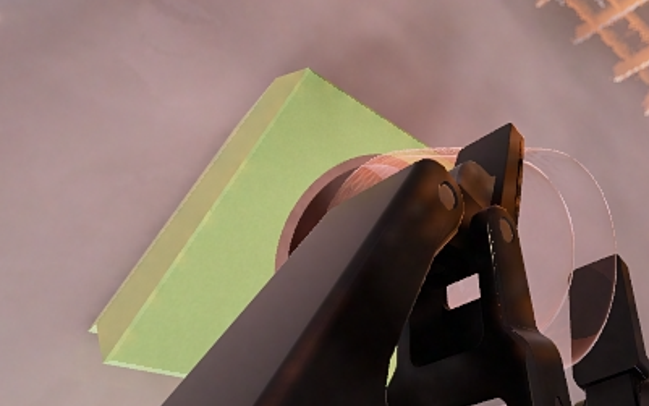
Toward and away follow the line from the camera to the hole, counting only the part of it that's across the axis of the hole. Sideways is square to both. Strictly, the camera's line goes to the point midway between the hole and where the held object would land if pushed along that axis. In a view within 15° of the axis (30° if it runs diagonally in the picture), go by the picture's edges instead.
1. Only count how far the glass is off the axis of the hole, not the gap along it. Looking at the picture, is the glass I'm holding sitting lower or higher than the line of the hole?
higher
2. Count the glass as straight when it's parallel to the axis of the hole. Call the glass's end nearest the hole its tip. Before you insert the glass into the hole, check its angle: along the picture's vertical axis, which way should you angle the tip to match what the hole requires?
Up
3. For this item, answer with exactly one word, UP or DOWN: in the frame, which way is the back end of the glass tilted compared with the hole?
UP
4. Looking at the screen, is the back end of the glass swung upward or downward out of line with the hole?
upward
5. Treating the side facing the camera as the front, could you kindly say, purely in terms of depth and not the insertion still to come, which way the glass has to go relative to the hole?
Toward the back
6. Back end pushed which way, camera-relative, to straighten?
Away from the camera.
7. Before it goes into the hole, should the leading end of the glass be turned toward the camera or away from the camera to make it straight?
toward
